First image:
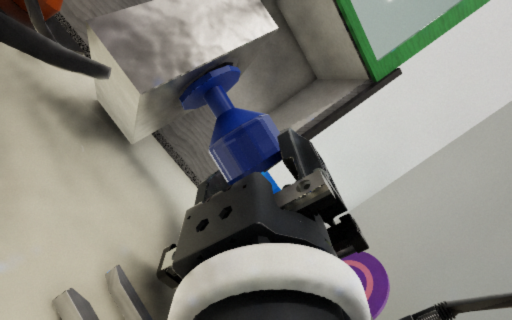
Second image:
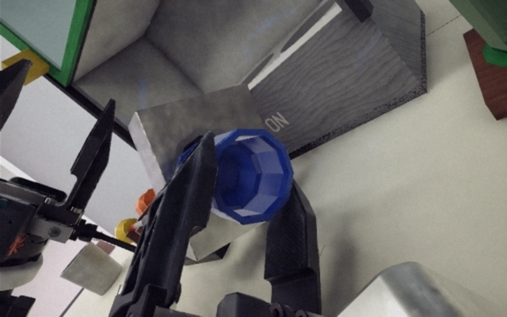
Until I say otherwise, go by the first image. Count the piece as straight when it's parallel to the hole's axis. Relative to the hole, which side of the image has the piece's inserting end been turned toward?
Right

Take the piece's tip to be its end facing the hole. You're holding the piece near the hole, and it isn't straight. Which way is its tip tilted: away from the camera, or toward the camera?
away

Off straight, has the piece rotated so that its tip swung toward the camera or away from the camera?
Away from the camera

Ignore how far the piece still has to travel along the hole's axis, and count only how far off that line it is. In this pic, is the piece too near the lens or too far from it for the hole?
Too near
